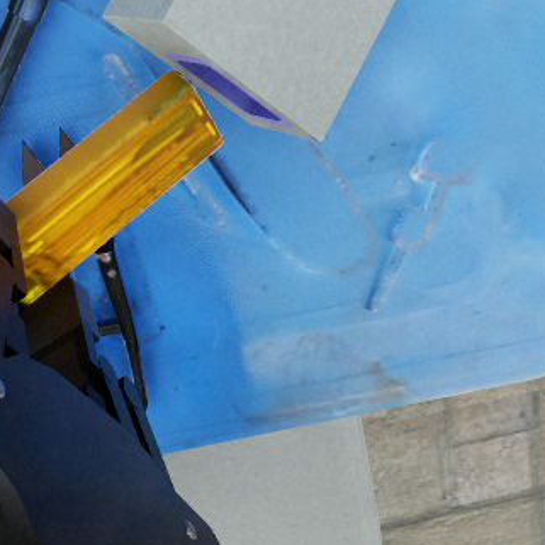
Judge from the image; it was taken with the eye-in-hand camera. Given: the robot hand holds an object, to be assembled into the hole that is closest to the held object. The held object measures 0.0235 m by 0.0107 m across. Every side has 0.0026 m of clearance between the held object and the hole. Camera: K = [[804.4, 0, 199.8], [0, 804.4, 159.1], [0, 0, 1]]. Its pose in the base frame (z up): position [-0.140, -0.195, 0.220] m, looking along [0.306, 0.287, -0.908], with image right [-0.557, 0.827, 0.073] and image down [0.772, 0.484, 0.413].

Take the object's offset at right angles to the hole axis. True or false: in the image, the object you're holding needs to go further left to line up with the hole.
False
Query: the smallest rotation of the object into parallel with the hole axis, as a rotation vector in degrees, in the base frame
[-9, -4, 19]
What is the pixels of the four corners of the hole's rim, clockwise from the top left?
(173, 59), (208, 65), (285, 122), (248, 114)
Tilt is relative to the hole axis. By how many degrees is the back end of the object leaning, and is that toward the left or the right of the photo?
22°, toward the left.
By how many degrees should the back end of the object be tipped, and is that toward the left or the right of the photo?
22°, toward the right.
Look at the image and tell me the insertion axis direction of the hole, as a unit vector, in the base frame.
[-0.90, 0.00, -0.43]
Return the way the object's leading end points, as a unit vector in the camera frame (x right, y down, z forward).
[0.76, -0.63, 0.14]
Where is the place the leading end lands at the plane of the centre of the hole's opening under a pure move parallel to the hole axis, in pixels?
(213, 81)
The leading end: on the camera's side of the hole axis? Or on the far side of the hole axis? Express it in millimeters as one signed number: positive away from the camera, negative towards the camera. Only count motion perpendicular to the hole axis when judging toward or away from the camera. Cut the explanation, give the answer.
-1
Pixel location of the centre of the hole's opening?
(229, 91)
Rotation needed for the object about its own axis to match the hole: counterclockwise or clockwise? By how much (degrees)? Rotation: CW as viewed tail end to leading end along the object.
13° counterclockwise
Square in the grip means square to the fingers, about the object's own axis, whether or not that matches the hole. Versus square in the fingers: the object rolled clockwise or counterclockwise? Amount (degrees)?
8° clockwise
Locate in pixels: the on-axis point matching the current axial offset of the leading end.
(217, 115)
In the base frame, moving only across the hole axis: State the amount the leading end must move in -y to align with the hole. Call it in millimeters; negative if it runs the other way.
-5
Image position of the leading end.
(200, 105)
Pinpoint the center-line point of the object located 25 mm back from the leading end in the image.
(123, 168)
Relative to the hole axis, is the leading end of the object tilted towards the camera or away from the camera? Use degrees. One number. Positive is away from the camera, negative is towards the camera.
2
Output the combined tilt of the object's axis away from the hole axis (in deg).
22
